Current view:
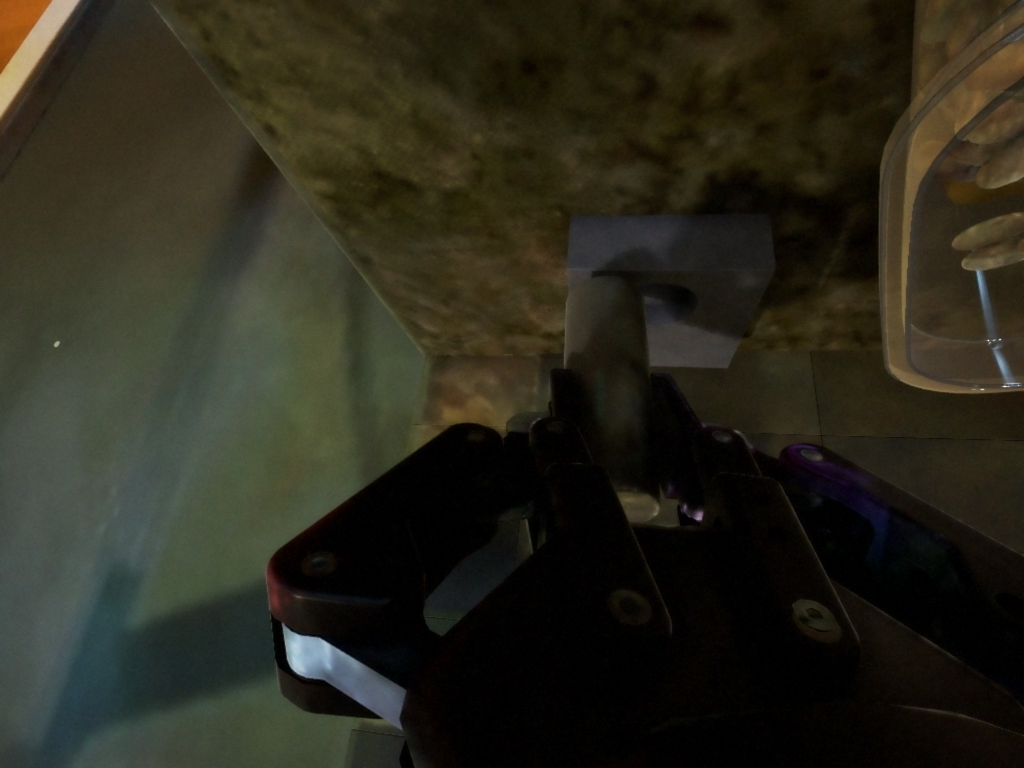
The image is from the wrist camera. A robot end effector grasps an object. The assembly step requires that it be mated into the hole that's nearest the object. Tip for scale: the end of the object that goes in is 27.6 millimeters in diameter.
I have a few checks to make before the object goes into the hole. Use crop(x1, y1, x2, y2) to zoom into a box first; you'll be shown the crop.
crop(340, 120, 800, 580)
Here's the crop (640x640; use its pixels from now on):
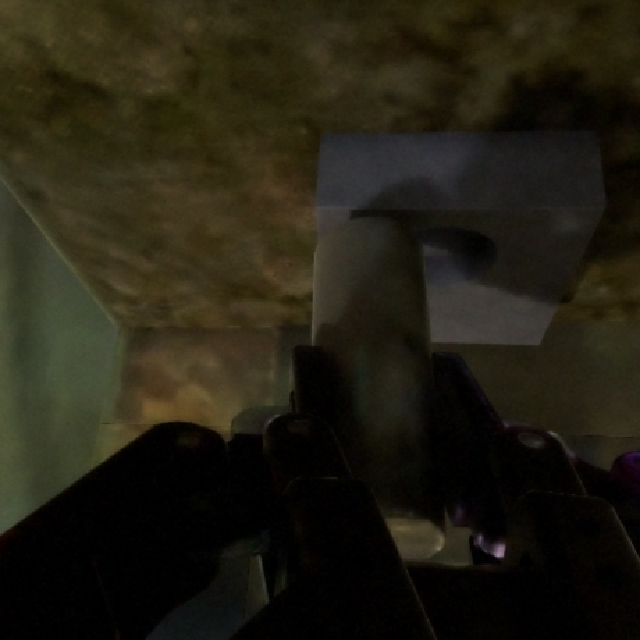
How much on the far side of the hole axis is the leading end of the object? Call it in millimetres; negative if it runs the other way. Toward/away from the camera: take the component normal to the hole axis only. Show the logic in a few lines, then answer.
Leading end at (368, 254), hole at (441, 257)
Gap along the axis ≈ 11.9 mm
Pushed straight in, it lands at (370, 216)
Its miss has a component of 43.1 px nearer to the camera
Scale that way ≈ 2.09 px/mm
Offset = 43.1 / 2.09 = 20.6 mm
Answer: -20.6
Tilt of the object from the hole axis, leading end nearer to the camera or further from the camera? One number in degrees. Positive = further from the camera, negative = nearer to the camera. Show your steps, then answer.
If it were straight, the object would be seen about 57° from end-on
It's seen about 46° from end-on
Its rear end leans 57 - 46 = 11° nearer to the camera, so its leading end points further from the camera
Answer: 11
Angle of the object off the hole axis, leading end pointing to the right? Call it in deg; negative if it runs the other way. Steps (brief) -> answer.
Leading end at (368, 254)
50 mm back along its center line: (372, 421)
If it were straight, that would be at (361, 439)
The difference has a component of 12.5 px to the right
At about 4.52 px/mm, that's 12.5 / 4.52 = 2.8 mm
Its rear end leans asin(2.8 / 50) = 3° that way, so its leading end points to the left
Answer: -3
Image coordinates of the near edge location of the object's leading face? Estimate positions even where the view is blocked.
(366, 214)
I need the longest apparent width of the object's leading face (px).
109
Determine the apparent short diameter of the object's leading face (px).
74
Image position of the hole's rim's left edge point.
(386, 258)
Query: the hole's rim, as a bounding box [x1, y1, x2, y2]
[386, 226, 498, 285]
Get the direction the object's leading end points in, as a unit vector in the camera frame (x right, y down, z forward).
[0.08, -0.82, 0.57]
